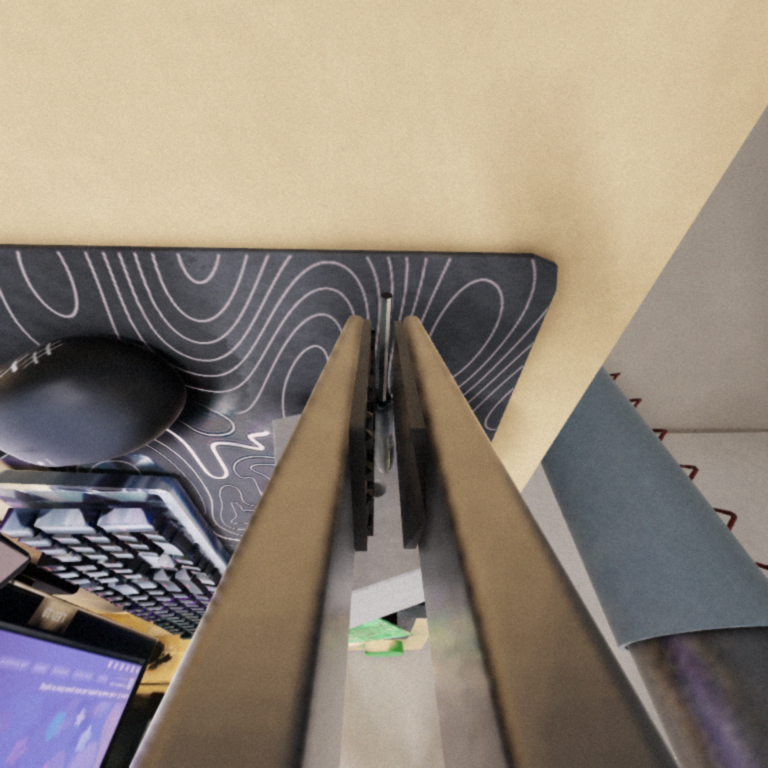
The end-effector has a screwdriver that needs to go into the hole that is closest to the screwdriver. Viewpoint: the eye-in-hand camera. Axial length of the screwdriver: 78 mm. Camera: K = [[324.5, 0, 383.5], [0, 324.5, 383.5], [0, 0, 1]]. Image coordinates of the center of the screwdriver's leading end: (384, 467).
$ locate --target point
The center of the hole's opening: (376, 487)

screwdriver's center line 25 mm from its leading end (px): (384, 435)
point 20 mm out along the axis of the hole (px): (375, 459)
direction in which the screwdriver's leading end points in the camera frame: [0.00, 0.61, 0.79]
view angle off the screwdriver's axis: 23 degrees
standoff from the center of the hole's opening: 9.7 mm
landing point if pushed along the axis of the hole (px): (384, 480)
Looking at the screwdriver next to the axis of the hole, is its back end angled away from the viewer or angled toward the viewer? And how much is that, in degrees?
9 degrees toward
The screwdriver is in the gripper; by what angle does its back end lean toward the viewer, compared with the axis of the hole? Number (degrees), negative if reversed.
9
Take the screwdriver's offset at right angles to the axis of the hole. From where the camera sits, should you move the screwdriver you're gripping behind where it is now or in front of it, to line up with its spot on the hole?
In front
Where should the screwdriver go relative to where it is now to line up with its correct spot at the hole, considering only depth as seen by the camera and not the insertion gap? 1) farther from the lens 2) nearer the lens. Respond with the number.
2
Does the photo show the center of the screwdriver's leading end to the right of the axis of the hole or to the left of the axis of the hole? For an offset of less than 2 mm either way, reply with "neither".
right
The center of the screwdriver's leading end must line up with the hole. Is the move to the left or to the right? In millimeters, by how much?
3.3 mm left
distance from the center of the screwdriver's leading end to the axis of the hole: 4.4 mm
